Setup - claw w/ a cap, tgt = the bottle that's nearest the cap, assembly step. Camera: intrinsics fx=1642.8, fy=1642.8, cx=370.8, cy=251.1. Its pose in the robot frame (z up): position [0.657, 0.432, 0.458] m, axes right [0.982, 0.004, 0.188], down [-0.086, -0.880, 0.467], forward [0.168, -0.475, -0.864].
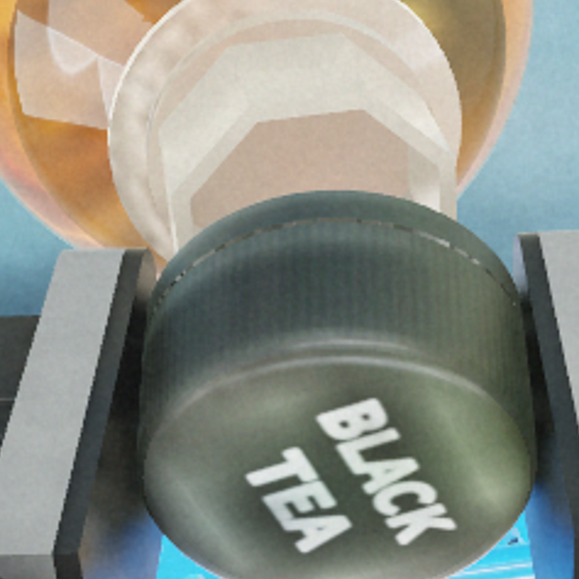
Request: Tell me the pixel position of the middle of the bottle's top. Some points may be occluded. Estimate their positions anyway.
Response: (319, 228)
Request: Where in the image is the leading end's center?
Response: (335, 332)
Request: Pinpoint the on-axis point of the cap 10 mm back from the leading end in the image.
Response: (336, 425)
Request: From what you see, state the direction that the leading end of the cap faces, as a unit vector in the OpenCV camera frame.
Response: [-0.03, -0.67, 0.75]
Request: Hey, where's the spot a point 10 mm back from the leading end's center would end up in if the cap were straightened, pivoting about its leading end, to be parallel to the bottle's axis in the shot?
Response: (358, 400)
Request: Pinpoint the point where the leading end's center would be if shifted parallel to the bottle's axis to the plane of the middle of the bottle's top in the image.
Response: (323, 295)
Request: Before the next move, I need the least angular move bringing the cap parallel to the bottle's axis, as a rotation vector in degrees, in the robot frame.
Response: [-13, 9, 0]
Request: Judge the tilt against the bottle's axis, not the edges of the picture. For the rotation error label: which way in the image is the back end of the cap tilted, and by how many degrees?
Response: Left, 12°
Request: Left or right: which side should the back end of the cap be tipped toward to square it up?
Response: Right
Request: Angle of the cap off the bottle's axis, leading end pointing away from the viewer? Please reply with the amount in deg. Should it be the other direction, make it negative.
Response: -11
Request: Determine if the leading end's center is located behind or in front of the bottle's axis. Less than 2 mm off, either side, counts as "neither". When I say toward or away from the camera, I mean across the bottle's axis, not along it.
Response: Behind
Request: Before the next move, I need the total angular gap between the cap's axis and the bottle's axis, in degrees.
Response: 16 deg
